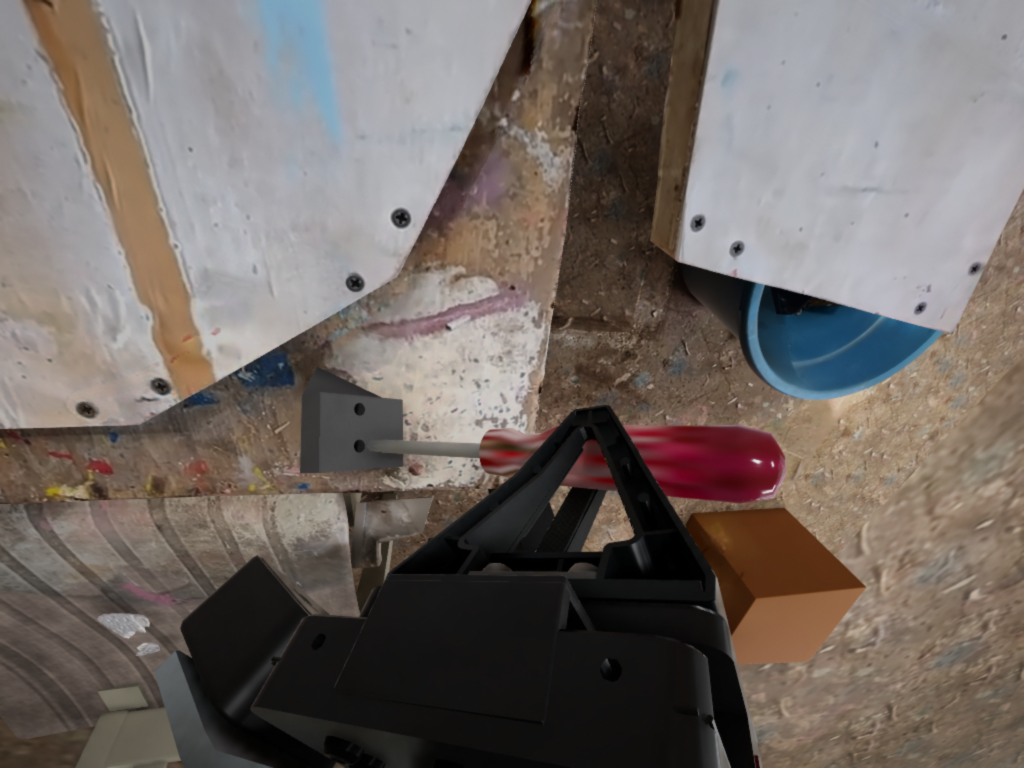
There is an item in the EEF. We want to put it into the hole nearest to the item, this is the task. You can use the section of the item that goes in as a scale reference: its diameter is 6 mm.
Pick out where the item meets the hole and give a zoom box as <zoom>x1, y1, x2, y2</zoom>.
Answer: <zoom>330, 390, 430, 490</zoom>
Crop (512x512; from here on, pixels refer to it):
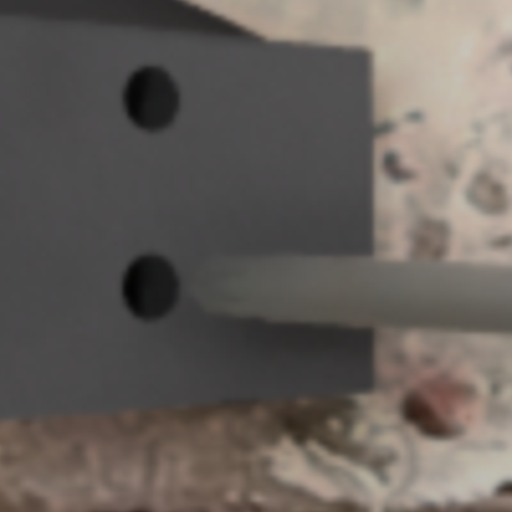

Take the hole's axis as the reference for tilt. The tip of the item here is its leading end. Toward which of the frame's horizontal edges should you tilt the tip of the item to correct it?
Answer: Toward the bottom edge

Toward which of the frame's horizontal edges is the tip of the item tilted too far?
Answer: Toward the top edge

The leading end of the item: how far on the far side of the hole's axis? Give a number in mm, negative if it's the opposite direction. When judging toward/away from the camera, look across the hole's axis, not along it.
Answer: -3.9

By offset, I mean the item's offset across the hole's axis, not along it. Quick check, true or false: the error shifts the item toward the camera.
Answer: True

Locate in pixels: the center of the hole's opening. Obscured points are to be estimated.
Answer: (151, 287)

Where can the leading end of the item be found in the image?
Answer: (195, 283)

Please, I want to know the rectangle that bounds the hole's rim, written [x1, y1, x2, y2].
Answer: [122, 253, 178, 321]

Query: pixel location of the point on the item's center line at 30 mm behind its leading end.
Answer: (422, 294)

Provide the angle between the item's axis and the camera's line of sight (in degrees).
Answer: 39°

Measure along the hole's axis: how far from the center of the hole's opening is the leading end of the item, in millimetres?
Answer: 11.6 mm

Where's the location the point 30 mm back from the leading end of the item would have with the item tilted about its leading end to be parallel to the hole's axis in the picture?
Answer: (421, 267)

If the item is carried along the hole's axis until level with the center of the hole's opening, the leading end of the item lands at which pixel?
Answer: (117, 289)
